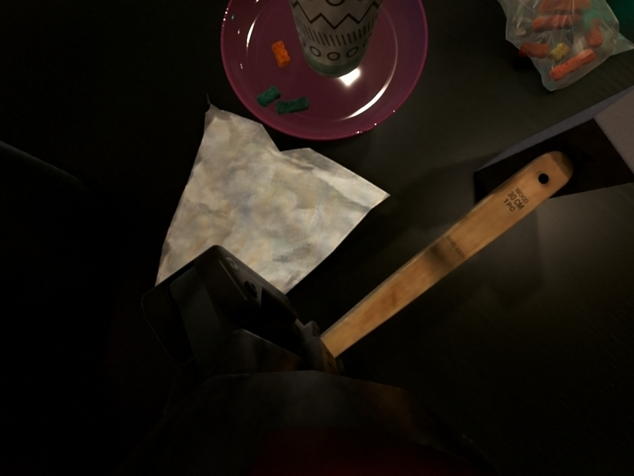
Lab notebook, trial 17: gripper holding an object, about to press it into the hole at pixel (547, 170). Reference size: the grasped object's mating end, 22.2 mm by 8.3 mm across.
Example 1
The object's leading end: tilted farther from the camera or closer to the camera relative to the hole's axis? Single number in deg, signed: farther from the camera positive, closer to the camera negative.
4
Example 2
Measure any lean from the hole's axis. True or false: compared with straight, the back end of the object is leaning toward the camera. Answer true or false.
true
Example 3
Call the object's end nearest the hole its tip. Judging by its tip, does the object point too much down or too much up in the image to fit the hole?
up
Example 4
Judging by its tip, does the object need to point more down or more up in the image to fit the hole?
down
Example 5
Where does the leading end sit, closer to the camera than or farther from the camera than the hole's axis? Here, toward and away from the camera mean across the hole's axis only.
Closer
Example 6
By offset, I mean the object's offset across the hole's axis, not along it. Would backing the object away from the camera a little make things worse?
No
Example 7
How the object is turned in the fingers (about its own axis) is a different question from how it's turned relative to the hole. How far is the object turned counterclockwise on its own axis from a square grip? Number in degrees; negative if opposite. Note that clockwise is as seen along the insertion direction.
-1
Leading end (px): (564, 159)
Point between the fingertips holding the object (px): (313, 350)
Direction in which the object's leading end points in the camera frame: [0.80, -0.60, 0.09]
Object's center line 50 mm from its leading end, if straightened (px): (497, 206)
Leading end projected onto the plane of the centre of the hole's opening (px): (568, 156)
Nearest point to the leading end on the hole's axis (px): (543, 173)
